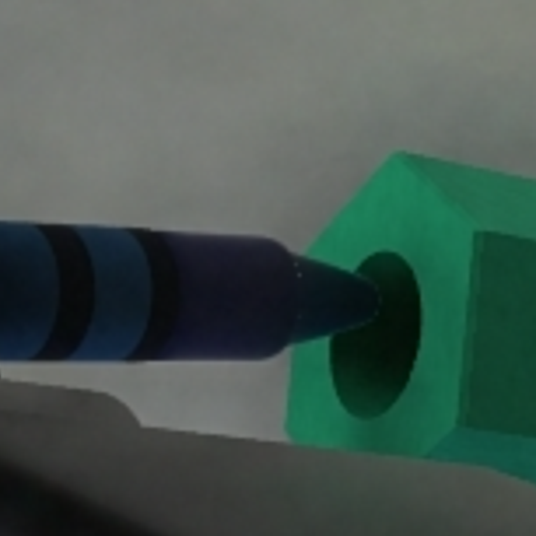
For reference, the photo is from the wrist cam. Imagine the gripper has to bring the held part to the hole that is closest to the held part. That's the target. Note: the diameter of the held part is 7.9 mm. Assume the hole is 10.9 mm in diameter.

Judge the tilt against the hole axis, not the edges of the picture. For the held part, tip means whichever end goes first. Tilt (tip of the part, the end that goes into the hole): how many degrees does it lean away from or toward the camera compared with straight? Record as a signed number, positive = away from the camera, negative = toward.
11°
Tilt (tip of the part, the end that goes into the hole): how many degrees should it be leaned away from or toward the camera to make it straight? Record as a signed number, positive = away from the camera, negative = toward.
-11°
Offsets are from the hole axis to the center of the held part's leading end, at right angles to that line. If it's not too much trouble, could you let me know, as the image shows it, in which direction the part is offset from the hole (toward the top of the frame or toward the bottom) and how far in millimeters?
Toward the top of the frame, 2.1 mm
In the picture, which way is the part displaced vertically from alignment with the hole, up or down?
Up
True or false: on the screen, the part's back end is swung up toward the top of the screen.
False
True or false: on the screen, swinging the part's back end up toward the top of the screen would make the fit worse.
False
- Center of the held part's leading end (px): (372, 301)
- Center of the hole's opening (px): (374, 334)
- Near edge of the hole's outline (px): (419, 342)
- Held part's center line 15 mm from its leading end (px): (185, 296)
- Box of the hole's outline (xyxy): [329, 250, 421, 419]
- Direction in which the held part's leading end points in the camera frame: [0.73, 0.06, 0.69]
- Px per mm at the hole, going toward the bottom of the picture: 15.6
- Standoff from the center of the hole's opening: 0.7 mm
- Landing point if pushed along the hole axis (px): (381, 302)
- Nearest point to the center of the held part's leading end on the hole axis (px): (365, 333)
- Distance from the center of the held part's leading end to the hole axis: 2.1 mm
